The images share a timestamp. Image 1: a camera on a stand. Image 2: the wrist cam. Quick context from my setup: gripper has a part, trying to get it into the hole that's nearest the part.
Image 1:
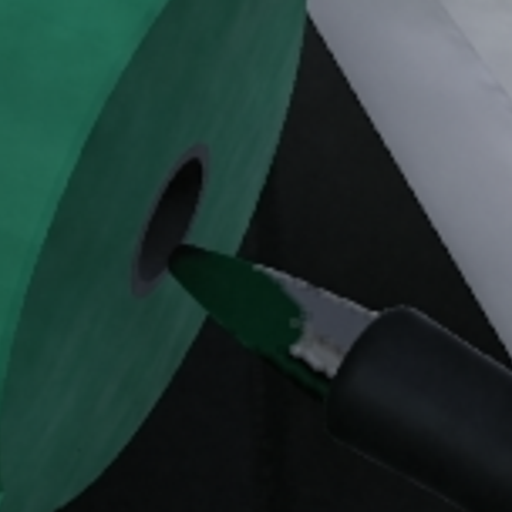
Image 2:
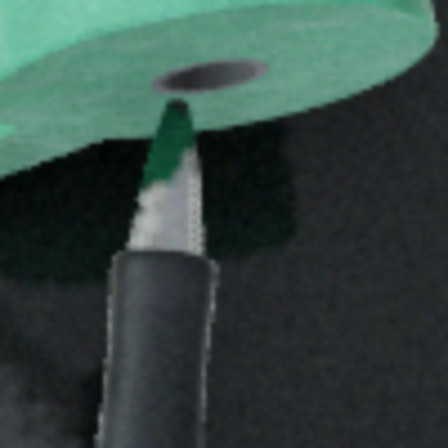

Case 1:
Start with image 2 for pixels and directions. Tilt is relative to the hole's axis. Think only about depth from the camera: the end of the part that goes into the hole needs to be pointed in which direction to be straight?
Toward the camera
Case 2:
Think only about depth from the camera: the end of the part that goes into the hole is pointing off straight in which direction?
Away from the camera
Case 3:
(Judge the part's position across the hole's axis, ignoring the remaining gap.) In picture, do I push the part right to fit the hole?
Yes
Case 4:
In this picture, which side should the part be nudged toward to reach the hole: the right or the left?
It should be nudged toward the right.
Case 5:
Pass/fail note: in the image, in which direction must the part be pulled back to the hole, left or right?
Right
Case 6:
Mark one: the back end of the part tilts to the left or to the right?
left
